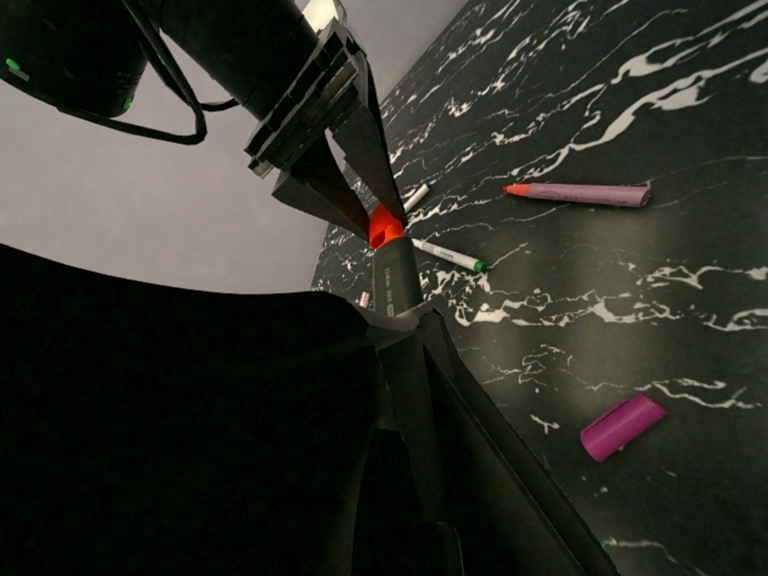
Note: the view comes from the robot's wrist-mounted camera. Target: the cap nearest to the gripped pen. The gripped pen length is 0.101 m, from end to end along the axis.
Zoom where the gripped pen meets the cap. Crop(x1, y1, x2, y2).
crop(330, 160, 440, 270)
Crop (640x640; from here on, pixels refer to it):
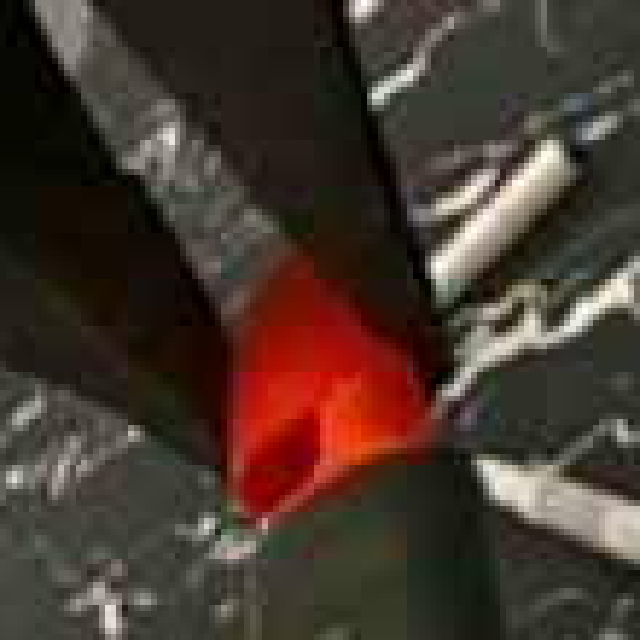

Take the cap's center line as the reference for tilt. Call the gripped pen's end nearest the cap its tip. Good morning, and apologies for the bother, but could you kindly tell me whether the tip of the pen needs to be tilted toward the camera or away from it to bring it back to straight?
Toward

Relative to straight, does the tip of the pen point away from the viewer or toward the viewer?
away

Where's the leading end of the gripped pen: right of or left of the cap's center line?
Right

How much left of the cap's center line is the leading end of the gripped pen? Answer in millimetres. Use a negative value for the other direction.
-3.9

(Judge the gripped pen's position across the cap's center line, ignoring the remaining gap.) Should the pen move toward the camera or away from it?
away

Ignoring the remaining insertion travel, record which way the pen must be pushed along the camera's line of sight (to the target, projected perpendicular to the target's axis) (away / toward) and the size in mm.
Away, 13.4 mm

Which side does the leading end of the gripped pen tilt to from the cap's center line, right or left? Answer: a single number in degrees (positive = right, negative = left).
0
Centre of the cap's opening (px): (325, 461)
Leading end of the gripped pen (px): (350, 382)
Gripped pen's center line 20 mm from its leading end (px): (361, 489)
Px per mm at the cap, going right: 7.9
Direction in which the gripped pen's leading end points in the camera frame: [-0.04, -0.75, 0.66]
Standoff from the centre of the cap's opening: 1.2 mm
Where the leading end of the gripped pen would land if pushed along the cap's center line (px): (350, 375)
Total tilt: 7°
